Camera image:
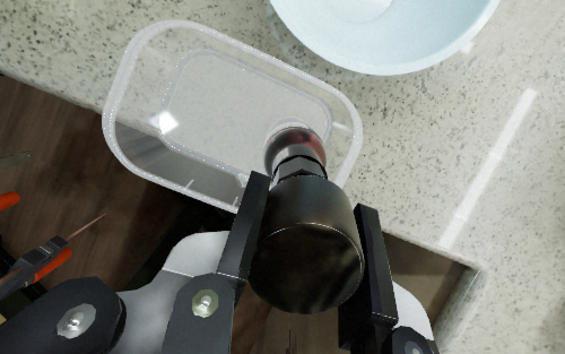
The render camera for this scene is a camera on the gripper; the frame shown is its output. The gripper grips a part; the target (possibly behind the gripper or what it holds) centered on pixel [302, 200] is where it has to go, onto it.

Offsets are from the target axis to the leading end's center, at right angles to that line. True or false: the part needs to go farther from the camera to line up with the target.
True
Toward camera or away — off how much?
3.1 mm toward the camera.
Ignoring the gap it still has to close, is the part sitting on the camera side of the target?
Yes
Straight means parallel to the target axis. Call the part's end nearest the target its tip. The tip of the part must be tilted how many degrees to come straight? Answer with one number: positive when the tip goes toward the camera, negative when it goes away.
-10°
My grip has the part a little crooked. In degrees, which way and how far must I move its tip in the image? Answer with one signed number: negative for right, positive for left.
6°
